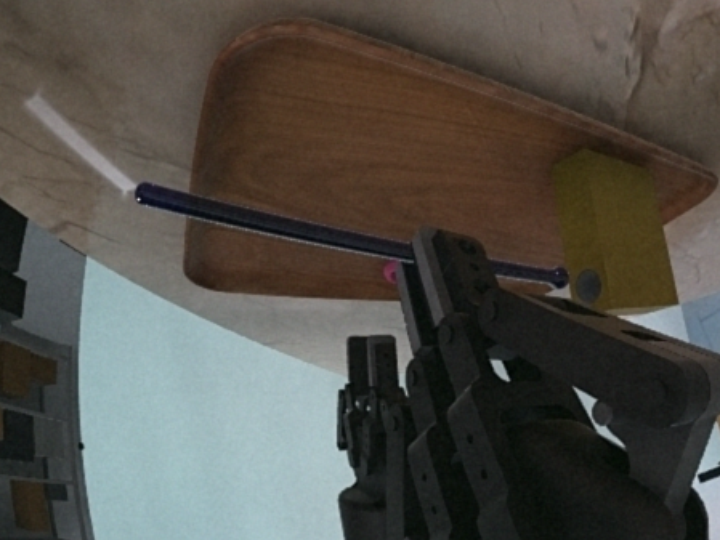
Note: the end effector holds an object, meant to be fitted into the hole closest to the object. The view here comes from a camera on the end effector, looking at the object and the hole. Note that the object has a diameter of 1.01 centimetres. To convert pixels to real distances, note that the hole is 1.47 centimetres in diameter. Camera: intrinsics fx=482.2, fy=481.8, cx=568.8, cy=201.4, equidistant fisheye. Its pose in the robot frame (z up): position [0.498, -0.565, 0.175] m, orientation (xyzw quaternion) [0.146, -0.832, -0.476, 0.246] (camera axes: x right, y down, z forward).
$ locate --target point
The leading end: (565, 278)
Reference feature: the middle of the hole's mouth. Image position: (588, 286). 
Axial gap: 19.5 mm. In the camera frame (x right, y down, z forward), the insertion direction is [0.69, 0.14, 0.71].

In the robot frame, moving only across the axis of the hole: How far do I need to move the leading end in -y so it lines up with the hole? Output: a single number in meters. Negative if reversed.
-0.005

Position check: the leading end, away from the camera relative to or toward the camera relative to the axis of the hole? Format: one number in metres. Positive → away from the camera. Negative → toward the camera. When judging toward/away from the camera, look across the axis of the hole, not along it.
-0.004

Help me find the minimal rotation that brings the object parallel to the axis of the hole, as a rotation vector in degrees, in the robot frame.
[-1, -4, 2]

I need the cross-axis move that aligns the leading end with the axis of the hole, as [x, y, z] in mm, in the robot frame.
[1.3, 4.8, 1.3]

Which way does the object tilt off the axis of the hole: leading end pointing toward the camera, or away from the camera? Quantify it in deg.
Away, 1°

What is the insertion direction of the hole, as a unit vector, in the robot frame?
[-0.97, 0.26, 0.00]

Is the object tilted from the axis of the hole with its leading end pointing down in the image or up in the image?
Down

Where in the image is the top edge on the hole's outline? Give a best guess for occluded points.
(588, 270)

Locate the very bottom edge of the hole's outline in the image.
(587, 302)

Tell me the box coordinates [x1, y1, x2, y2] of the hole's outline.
[576, 270, 600, 302]

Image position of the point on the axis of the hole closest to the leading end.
(558, 286)

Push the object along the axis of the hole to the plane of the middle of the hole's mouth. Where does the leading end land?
(594, 279)

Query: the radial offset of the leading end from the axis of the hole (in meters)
0.005 m
